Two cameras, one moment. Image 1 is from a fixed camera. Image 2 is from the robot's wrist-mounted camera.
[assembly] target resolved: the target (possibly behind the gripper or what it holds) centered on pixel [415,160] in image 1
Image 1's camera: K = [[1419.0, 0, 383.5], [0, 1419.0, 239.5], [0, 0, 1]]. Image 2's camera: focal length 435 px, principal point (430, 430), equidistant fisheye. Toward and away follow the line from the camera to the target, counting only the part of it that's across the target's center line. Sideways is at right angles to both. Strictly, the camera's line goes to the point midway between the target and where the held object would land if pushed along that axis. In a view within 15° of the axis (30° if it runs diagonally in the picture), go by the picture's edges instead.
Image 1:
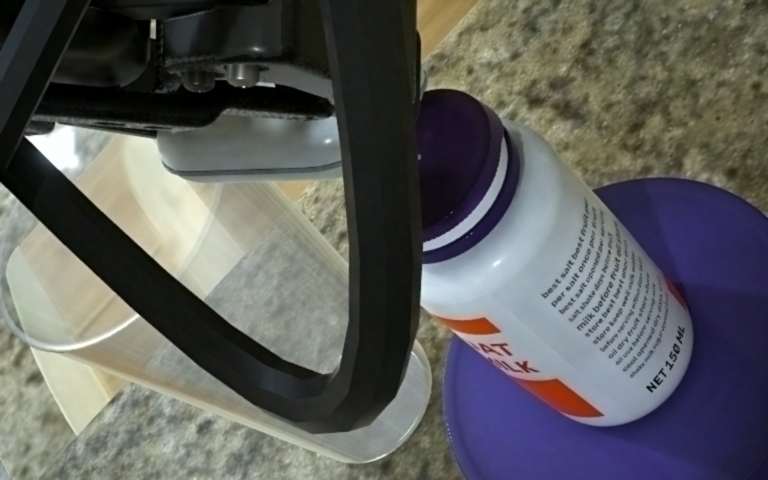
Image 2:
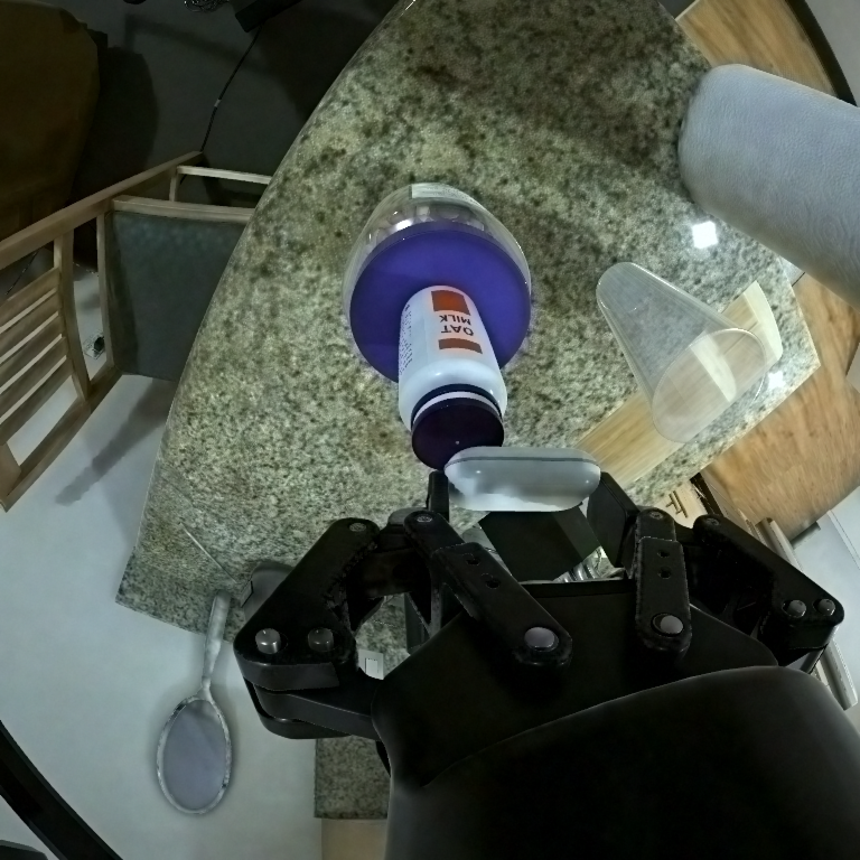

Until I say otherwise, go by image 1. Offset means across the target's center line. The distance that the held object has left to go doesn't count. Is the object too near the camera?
No

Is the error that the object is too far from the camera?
Yes

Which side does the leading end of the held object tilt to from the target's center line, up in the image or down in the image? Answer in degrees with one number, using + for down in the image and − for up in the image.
+24

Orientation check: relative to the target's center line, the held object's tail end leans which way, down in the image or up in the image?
up

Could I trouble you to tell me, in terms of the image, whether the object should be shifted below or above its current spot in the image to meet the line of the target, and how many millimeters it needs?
Above, 14 mm

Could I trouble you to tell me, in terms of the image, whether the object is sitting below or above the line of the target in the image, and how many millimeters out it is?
Below, 14 mm

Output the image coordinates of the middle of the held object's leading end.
(303, 143)

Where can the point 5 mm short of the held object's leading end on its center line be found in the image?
(296, 124)

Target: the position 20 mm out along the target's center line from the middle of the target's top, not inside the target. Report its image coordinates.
(367, 114)

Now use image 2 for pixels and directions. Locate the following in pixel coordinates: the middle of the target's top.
(458, 441)

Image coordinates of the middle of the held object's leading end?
(519, 459)

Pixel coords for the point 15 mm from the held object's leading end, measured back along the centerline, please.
(520, 495)

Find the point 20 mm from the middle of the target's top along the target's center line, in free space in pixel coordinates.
(463, 477)

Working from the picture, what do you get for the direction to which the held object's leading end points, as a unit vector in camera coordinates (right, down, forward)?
[0.04, -0.93, 0.37]

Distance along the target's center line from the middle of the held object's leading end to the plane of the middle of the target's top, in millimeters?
12 mm

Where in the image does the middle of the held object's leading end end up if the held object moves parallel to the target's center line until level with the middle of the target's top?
(513, 437)

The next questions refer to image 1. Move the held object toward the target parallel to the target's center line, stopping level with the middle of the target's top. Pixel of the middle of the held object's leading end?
(333, 169)

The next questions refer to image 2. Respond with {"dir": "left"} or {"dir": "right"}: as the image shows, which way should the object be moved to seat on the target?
{"dir": "left"}

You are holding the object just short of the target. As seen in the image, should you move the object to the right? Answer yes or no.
No
